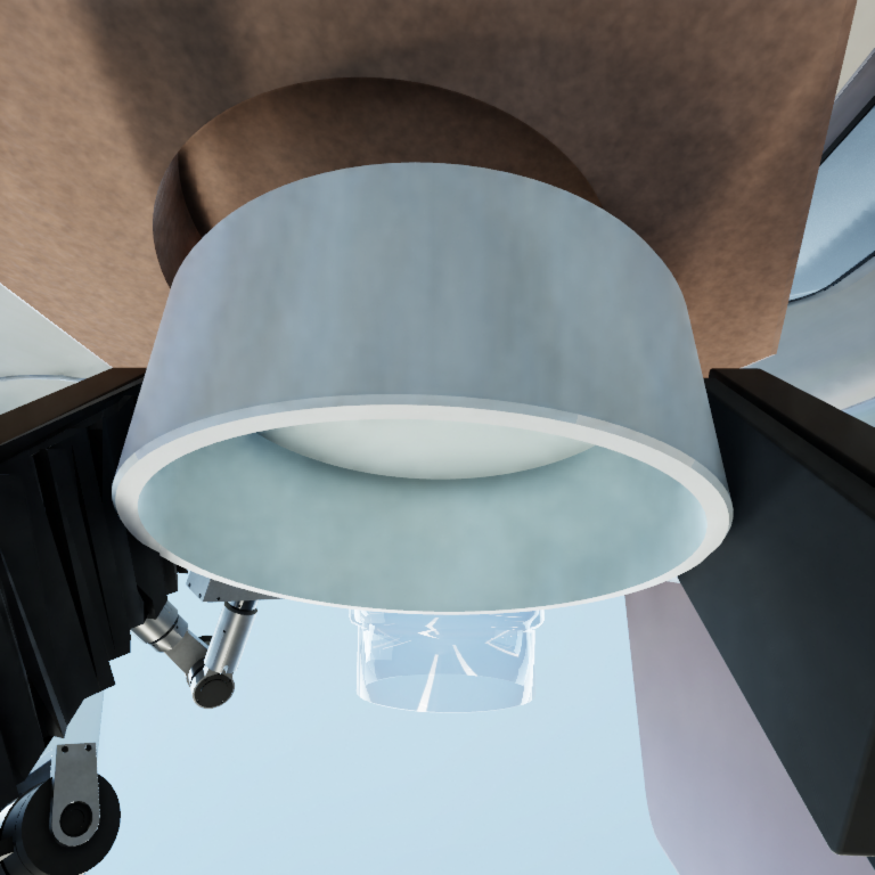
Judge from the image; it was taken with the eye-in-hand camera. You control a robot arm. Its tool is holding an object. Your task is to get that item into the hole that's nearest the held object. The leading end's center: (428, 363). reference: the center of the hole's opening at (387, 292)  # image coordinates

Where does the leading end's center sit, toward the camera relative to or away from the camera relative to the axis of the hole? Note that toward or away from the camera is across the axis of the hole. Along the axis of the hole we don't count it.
toward
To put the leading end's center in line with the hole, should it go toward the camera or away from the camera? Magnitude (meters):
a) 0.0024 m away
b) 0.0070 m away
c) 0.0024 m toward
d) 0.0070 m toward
b
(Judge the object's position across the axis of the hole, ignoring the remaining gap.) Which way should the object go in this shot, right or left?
It should go left.
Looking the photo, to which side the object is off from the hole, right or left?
Right
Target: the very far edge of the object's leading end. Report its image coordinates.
(415, 466)
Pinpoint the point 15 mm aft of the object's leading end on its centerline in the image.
(424, 459)
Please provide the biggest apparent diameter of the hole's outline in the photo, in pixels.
464 px
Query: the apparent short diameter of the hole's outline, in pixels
324 px
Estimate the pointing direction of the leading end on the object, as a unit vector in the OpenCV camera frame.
[0.03, -0.88, 0.47]
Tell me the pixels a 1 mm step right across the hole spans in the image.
6.1
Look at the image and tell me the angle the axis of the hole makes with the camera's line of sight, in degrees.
49°
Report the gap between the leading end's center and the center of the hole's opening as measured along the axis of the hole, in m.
0.0185 m
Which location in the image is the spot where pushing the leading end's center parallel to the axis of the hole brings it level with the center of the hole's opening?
(433, 265)
